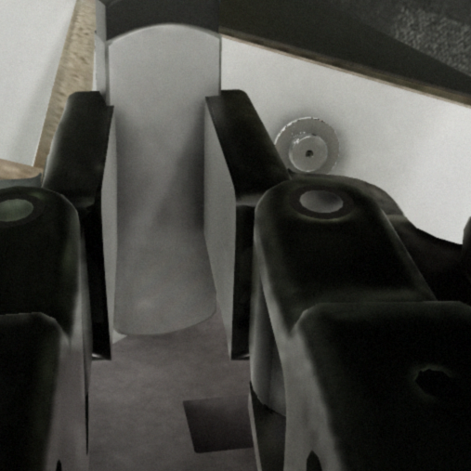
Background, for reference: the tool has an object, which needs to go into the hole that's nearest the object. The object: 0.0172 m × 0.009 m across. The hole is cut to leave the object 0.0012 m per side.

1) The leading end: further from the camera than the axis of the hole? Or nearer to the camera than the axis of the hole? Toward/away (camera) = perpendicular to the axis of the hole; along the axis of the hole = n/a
Further
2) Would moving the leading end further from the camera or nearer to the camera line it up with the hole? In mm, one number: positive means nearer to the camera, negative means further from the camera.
11.8
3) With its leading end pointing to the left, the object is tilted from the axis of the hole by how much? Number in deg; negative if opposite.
-1
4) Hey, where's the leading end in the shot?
(159, 319)
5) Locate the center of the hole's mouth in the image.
(252, 419)
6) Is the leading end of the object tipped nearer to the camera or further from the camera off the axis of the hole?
Further
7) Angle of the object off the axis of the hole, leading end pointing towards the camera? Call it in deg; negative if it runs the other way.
-2
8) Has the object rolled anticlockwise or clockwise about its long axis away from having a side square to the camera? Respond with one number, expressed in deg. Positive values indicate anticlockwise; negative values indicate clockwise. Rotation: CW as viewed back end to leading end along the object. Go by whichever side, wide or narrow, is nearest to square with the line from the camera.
14
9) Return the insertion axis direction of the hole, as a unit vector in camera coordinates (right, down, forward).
[-0.01, 0.97, 0.26]
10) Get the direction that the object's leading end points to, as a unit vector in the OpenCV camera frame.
[0.00, 0.96, 0.29]
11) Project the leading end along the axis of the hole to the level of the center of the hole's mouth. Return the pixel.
(159, 367)
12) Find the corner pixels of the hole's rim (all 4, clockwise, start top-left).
(182, 401), (301, 389), (326, 439), (195, 453)
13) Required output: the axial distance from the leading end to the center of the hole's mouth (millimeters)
9.2 mm
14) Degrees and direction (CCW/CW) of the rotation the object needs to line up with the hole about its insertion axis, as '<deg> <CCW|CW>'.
7 CW
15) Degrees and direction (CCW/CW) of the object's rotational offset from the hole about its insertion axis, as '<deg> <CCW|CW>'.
7 CCW
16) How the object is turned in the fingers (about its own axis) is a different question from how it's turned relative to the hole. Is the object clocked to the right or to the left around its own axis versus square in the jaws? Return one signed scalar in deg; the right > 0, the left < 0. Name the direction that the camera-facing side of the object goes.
13
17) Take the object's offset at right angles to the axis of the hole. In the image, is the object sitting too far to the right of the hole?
No
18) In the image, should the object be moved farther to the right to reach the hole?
Yes
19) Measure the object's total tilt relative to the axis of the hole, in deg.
2 deg
